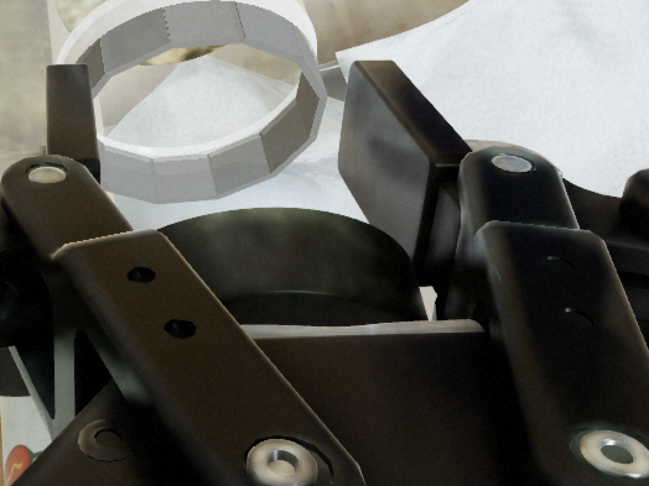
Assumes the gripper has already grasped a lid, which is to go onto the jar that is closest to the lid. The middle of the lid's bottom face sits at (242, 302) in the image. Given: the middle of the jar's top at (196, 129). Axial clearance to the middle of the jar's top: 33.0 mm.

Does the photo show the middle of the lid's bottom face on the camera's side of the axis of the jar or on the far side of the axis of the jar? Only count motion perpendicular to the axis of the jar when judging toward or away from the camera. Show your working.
Leading end at (242, 302), jar at (196, 129)
Gap along the axis ≈ 33.0 mm
Pushed straight on, it lands at (202, 135)
Its miss has a component of 6.6 px away from the camera
Scale that way ≈ 3.59 px/mm
Offset = 6.6 / 3.59 = 1.8 mm
So: far side
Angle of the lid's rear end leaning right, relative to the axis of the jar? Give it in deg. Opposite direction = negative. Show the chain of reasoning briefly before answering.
Leading end at (242, 302)
10 mm back along its center line: (252, 363)
If it were straight, that would be at (257, 363)
The difference has a component of 4.4 px left
At about 6.98 px/mm, that's 4.4 / 6.98 = 0.6 mm
Its rear end leans asin(0.6 / 10) = 3° that way, so its leading end points right
So: -3
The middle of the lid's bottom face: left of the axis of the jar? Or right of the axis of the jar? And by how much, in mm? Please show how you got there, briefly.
Leading end at (242, 302), jar at (196, 129)
Gap along the axis ≈ 33.0 mm
Pushed straight on, it lands at (202, 135)
Its miss has a component of 4.7 px right
Scale that way ≈ 5.89 px/mm
Offset = 4.7 / 5.89 = 0.8 mm
So: right, 0.8 mm
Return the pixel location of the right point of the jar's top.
(326, 99)
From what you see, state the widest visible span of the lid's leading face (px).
341 px
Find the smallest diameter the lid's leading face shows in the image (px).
167 px
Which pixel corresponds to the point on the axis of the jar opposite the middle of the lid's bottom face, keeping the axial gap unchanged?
(235, 298)
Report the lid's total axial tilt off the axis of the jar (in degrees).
4°
